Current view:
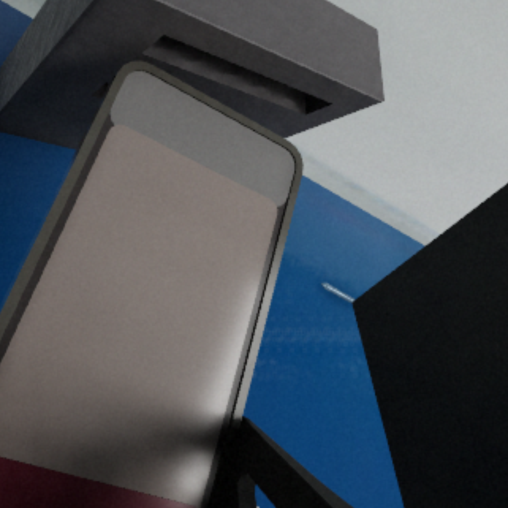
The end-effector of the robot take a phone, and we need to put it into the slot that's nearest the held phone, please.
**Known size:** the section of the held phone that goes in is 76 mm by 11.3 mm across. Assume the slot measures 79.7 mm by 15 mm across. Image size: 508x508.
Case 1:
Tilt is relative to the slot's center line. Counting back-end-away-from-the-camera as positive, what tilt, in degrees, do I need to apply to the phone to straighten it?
6 degrees

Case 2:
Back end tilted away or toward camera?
toward

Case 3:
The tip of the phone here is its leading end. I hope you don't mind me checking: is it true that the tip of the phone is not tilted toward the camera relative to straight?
Yes

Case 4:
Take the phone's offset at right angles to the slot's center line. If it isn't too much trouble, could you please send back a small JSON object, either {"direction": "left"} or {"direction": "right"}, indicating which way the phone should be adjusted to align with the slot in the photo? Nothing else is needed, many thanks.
{"direction": "right"}

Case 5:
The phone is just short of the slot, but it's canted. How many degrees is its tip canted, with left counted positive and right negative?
-15°

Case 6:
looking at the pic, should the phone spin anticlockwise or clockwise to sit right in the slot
clockwise

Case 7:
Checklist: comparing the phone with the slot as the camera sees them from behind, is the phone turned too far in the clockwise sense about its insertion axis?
No

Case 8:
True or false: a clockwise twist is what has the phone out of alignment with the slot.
False
